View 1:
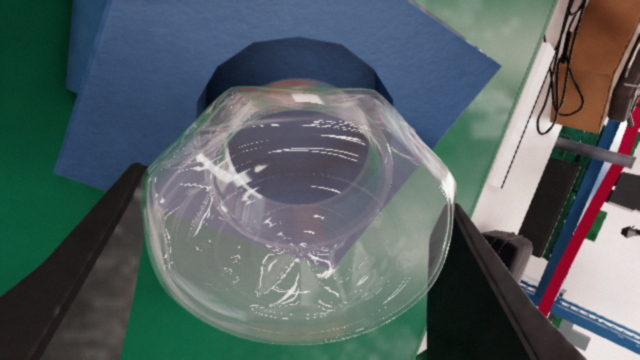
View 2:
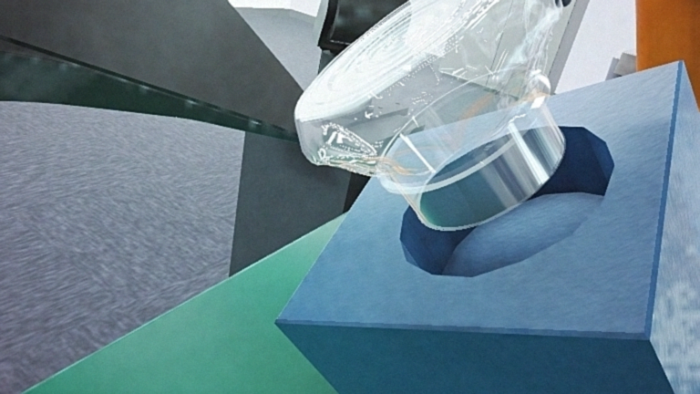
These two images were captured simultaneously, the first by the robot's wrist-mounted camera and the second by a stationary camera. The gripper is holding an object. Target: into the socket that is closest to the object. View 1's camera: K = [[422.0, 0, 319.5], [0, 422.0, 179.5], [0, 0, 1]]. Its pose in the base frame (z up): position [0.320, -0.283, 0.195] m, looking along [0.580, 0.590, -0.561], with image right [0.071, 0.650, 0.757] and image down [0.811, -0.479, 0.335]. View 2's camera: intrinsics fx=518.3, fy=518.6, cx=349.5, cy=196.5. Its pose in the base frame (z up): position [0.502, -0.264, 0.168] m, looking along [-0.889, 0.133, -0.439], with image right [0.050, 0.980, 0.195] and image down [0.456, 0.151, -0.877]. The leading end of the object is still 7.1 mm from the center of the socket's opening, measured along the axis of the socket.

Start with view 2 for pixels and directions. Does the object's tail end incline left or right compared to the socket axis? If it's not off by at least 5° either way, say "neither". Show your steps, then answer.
Leading end at (485,172)
30 mm back along its center line: (425,78)
If it were straight, that would be at (431,75)
The difference has a component of 7.1 px left
At about 4.37 px/mm, that's 7.1 / 4.37 = 1.6 mm
Its tail end leans asin(1.6 / 30) = 3° that way, so its leading end points right
Final answer: neither
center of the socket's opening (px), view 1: (296,136)
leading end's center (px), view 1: (299,149)
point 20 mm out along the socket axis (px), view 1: (301,175)
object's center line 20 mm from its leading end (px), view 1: (300,190)
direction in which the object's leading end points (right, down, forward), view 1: [-0.05, -0.57, 0.82]
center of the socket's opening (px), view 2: (495,193)
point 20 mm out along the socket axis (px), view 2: (462,133)
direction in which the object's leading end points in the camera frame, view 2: [0.57, 0.72, 0.39]
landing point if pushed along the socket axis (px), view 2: (496,193)
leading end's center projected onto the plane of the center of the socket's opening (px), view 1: (297,136)
